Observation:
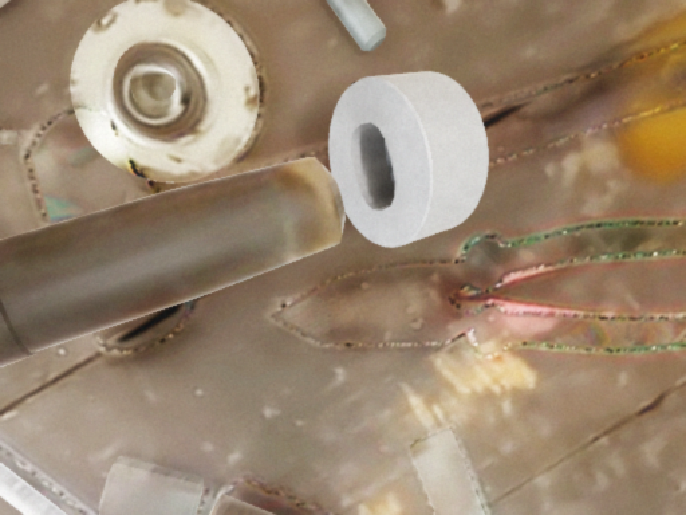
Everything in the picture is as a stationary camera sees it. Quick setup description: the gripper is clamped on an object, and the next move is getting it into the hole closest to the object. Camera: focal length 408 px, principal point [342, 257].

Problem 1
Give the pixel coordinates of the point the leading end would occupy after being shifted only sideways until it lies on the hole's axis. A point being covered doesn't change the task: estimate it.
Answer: [321, 179]
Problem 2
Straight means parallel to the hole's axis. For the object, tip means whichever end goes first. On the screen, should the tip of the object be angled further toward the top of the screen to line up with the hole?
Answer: No
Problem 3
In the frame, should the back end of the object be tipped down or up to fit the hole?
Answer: up
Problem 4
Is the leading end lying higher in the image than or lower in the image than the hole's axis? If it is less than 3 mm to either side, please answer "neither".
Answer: lower
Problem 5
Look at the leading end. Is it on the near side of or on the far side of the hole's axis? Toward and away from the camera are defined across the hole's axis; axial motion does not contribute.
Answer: near side
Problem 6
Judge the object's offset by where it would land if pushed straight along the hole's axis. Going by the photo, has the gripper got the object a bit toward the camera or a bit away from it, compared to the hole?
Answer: A bit toward the camera, 3.7 mm.
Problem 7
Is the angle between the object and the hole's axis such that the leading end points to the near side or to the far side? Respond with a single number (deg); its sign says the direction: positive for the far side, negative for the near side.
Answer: -4
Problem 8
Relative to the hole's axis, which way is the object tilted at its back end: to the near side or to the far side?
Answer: far side
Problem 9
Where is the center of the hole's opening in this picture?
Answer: [371, 167]
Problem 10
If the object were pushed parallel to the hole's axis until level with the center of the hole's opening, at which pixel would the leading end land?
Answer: [384, 186]
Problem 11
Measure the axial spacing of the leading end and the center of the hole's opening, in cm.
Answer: 1.55 cm
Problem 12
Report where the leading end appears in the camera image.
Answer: [333, 199]
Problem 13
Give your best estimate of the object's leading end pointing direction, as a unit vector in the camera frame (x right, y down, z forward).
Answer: [0.86, -0.31, 0.40]
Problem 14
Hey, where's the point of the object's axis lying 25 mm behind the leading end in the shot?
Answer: [231, 228]
